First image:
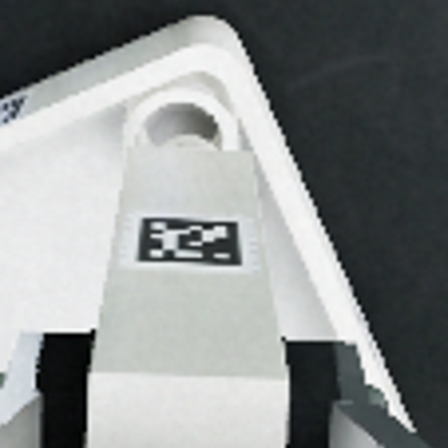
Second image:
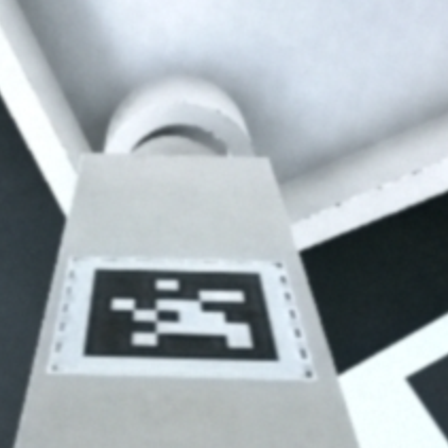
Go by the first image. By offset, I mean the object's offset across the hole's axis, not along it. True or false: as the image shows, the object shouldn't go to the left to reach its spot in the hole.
False
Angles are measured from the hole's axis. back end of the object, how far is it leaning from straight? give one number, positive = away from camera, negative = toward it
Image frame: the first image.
-3°
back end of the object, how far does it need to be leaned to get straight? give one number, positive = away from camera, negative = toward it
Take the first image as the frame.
+3°
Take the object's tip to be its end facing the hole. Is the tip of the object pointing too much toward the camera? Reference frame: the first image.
No
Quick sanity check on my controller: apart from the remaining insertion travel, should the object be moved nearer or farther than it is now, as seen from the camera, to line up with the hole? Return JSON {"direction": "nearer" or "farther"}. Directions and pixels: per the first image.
{"direction": "nearer"}
